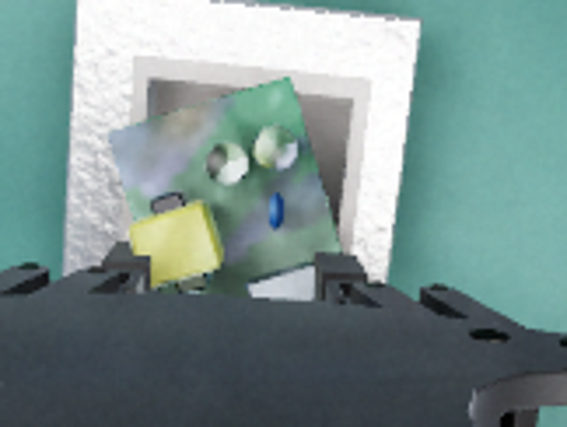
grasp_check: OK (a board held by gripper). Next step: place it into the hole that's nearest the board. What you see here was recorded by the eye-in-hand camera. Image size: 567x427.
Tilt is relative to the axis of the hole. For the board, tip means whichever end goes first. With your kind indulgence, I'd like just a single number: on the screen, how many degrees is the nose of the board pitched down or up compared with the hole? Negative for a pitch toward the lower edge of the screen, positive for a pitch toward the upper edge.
-6.1°

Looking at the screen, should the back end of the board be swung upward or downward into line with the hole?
downward

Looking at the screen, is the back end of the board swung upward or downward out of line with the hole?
upward

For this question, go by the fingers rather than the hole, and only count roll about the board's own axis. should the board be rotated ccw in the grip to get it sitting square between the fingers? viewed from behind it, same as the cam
no

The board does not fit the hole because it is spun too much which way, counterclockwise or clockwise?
counterclockwise

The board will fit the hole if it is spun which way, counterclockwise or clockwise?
clockwise

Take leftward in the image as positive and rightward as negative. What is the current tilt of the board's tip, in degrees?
5.5°

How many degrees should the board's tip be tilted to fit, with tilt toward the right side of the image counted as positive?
5.5°
